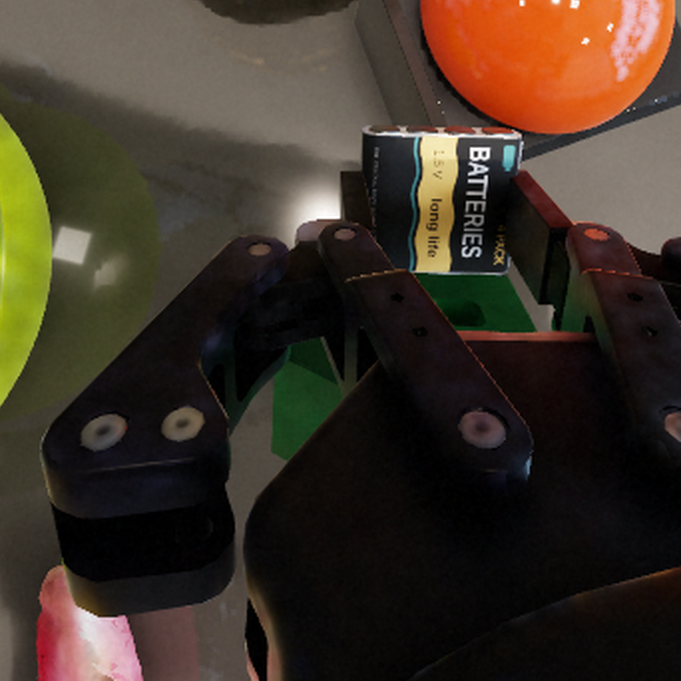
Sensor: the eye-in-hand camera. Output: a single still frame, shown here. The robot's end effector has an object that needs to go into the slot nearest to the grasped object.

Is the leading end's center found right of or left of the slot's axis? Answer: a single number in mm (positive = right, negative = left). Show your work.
Leading end at (431, 267), slot at (407, 309)
Gap along the axis ≈ 14.0 mm
Pushed straight in, it lands at (425, 306)
Its miss has a component of 18.2 px right
Scale that way ≈ 3.29 px/mm
Offset = 18.2 / 3.29 = 5.5 mm
=> 5.5
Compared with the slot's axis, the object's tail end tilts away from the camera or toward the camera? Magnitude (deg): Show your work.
If it were straight, the object would be seen about 59° from end-on
It's seen about 64° from end-on
Its tail end leans 64 - 59 = 5° away from the camera, so its leading end points toward the camera
=> 5° away
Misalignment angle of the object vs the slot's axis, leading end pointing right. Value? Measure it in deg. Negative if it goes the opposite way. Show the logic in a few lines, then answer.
Leading end at (431, 267)
30 mm back along its center line: (438, 172)
If it were straight, that would be at (444, 176)
The difference has a component of 6.9 px left
At about 3.54 px/mm, that's 6.9 / 3.54 = 1.9 mm
Its tail end leans asin(1.9 / 30) = 4° that way, so its leading end points right
=> 4
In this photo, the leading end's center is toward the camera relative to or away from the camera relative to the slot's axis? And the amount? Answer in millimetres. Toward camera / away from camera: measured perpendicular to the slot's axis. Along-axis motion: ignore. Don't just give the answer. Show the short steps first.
Leading end at (431, 267), slot at (407, 309)
Gap along the axis ≈ 14.0 mm
Pushed straight in, it lands at (425, 306)
Its miss has a component of 6.6 px away from the camera
Scale that way ≈ 1.92 px/mm
Offset = 6.6 / 1.92 = 3.4 mm
=> 3.4 mm away
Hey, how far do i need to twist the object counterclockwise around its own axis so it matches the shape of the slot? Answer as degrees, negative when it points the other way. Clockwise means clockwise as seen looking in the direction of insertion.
0
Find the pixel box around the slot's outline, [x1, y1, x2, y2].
[330, 292, 488, 327]
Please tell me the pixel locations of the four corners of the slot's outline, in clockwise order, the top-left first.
(330, 292), (477, 300), (488, 327), (330, 318)
